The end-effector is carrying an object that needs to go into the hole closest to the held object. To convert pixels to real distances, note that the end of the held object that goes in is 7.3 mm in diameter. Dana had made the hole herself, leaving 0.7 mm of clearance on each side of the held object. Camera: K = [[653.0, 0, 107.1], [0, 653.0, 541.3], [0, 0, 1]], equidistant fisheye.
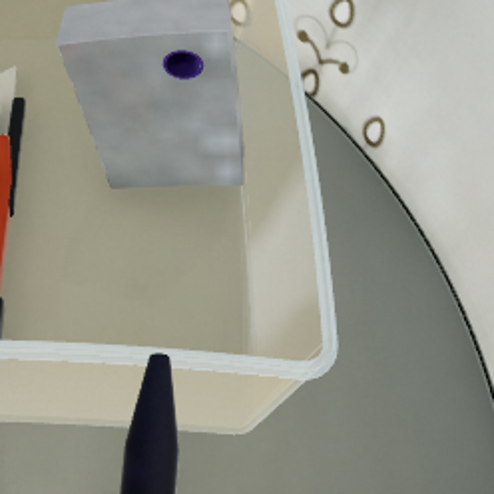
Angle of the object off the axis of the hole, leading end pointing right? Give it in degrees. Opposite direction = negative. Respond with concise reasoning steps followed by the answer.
Leading end at (160, 352)
20 mm back along its center line: (151, 455)
If it were straight, that would be at (150, 454)
The difference has a component of 0.3 px right
At about 5.61 px/mm, that's 0.3 / 5.61 = 0.1 mm
Its tail end leans asin(0.1 / 20) = 0° that way
=> 0
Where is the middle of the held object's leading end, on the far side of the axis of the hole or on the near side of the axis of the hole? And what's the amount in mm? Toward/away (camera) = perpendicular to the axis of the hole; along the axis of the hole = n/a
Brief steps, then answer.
Leading end at (160, 352), hole at (183, 65)
Gap along the axis ≈ 87.4 mm
Pushed straight in, it lands at (183, 53)
Its miss has a component of 11.4 px to the near side
Scale that way ≈ 2.81 px/mm
Offset = 11.4 / 2.81 = 4.1 mm
=> Near side, 4.1 mm
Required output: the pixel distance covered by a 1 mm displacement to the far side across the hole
2.8
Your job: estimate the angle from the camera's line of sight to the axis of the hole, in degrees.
40°
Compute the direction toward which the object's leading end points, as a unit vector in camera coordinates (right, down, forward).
[0.10, -0.99, 0.12]
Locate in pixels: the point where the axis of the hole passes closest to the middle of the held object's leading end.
(159, 361)
